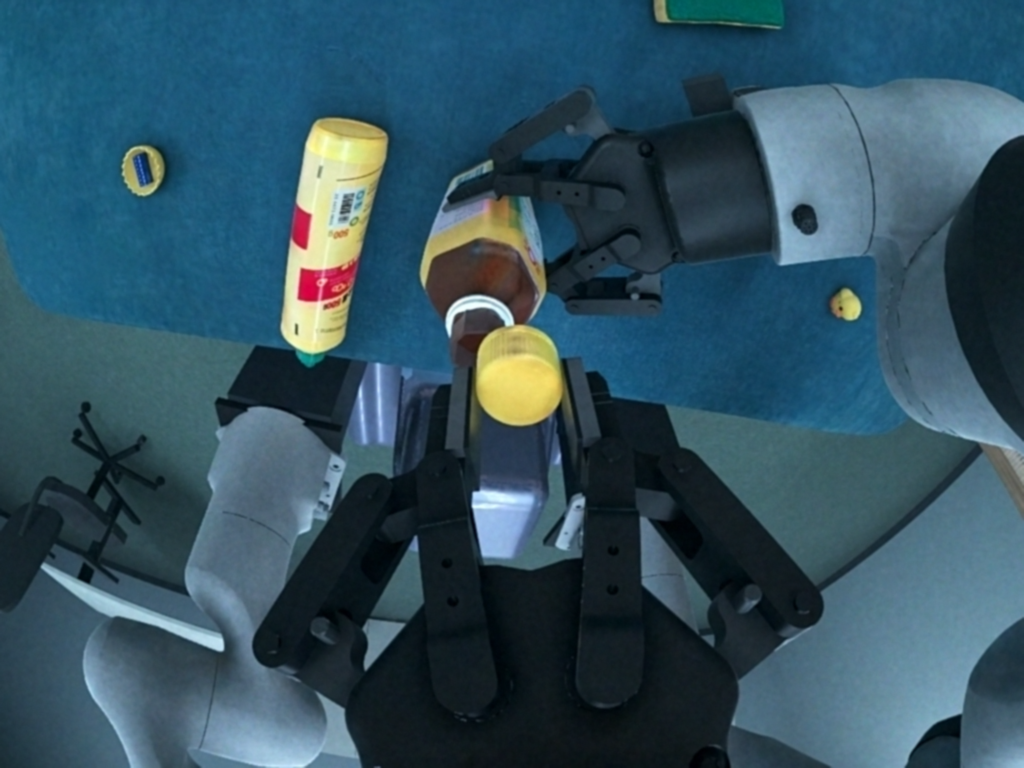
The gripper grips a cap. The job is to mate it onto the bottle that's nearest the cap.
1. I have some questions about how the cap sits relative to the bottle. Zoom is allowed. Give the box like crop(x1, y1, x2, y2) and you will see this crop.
crop(410, 230, 660, 480)
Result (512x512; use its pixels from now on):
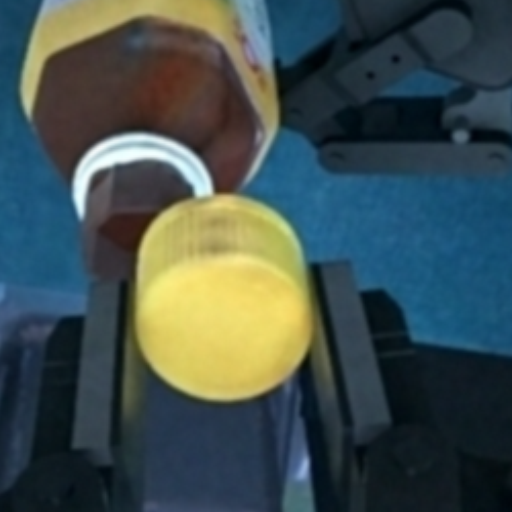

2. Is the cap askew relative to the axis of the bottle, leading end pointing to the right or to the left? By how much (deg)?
Right, 1°

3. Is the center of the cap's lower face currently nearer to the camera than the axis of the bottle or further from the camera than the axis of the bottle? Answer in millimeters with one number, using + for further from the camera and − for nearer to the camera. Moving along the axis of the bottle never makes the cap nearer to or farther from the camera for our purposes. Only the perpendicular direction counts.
-11

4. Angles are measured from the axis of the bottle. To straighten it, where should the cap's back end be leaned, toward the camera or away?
It should be leaned away from the camera.

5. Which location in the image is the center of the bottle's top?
(139, 252)

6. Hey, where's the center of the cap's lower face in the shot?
(218, 268)

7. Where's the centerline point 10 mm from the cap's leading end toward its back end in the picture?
(219, 301)

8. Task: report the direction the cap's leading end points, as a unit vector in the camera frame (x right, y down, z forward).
[-0.02, -0.59, 0.81]

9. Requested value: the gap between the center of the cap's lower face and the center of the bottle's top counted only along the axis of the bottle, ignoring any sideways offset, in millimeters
19 mm

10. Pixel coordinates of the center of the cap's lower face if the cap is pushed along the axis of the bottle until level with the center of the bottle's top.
(215, 206)
